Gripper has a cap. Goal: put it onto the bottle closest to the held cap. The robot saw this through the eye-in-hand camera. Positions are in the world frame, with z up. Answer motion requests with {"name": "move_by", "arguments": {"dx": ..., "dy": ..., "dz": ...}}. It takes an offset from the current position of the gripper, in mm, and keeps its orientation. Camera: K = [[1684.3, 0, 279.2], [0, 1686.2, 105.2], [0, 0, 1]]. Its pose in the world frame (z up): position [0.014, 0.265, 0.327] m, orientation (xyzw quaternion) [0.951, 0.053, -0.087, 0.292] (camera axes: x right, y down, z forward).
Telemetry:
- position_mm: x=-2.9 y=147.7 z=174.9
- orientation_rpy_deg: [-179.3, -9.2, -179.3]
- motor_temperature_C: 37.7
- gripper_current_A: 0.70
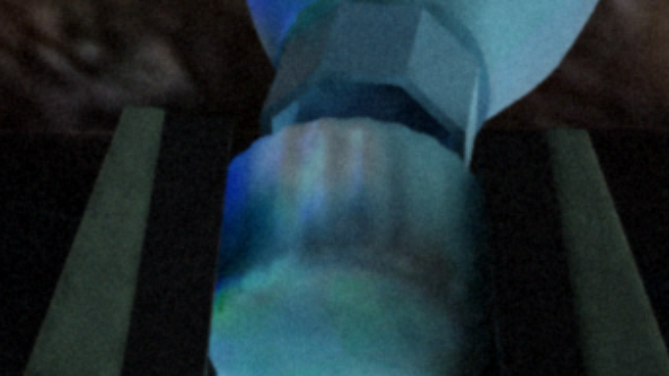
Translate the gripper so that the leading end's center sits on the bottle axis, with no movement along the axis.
{"name": "move_by", "arguments": {"dx": -0.6, "dy": -1.8, "dz": 0.0}}
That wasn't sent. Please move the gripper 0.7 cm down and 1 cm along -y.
{"name": "move_by", "arguments": {"dx": 0.0, "dy": -10.0, "dz": -7.0}}
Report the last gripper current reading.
0.70 A
